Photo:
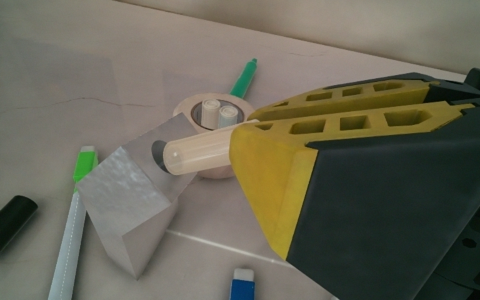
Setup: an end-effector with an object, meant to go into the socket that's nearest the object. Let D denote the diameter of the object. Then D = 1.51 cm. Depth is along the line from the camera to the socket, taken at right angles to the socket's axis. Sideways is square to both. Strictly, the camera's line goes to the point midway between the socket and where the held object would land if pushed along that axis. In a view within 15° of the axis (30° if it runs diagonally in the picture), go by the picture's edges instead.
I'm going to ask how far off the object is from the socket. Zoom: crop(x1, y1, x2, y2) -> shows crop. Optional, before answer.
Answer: crop(130, 90, 260, 220)
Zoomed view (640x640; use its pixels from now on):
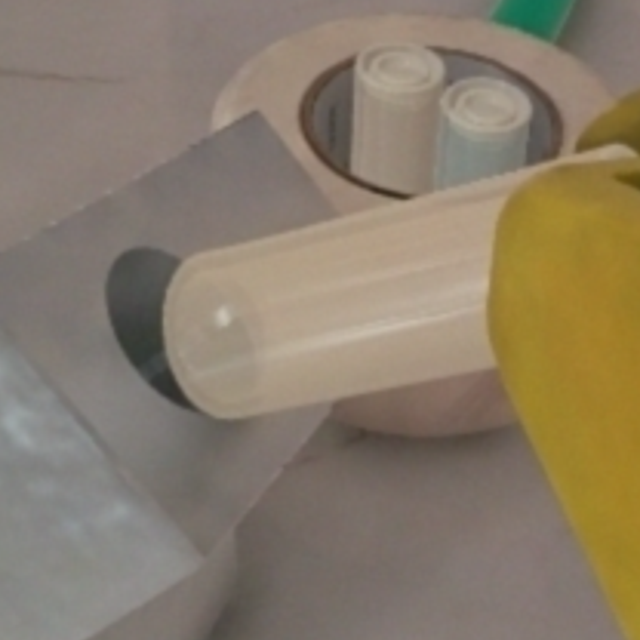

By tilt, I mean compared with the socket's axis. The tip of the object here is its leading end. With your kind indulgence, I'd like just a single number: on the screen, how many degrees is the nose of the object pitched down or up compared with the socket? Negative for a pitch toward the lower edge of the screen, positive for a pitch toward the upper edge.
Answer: +17.6°

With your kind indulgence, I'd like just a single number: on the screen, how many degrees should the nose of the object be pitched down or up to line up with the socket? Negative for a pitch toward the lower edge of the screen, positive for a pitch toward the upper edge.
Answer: -17.6°

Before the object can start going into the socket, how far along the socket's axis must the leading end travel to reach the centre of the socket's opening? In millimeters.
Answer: 2.8 mm

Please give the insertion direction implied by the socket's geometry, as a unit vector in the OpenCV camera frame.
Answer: [-0.78, 0.50, 0.38]

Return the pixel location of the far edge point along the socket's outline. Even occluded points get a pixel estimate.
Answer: [228, 299]

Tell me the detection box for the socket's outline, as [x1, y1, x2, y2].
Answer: [105, 247, 256, 415]

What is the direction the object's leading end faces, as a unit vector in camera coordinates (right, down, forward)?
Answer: [-0.88, 0.20, 0.43]

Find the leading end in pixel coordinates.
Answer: [221, 336]

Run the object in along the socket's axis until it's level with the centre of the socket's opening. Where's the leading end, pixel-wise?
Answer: [200, 351]

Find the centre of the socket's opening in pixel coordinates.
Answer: [183, 330]
